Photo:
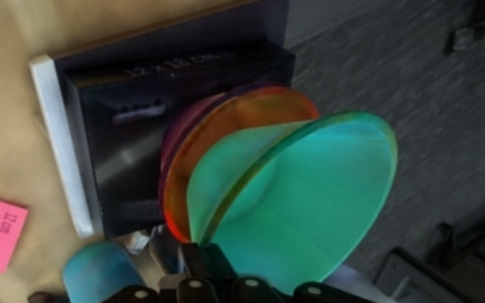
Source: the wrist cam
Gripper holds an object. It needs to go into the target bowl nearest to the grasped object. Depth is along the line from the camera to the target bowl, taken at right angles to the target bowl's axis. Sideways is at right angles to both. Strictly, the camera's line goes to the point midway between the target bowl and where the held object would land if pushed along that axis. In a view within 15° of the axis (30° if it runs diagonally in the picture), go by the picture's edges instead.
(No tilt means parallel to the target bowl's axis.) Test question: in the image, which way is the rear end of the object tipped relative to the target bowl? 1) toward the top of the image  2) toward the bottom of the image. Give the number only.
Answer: 1
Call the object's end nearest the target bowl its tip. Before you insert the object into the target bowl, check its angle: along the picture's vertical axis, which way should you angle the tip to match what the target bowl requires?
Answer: Up
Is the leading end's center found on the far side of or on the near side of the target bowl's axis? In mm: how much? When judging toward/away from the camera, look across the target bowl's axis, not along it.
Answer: 26.2 mm to the near side
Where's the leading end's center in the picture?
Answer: (231, 178)
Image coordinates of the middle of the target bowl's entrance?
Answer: (246, 179)
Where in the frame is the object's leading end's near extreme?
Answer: (201, 154)
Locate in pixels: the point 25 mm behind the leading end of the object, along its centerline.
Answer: (258, 200)
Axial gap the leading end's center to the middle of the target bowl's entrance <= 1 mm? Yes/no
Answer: no
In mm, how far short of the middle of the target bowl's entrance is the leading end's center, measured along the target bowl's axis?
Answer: 12.6 mm
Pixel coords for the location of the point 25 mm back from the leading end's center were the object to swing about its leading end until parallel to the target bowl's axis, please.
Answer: (256, 201)
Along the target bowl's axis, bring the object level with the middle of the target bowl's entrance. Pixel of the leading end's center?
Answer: (219, 168)
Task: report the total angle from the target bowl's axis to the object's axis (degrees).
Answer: 3
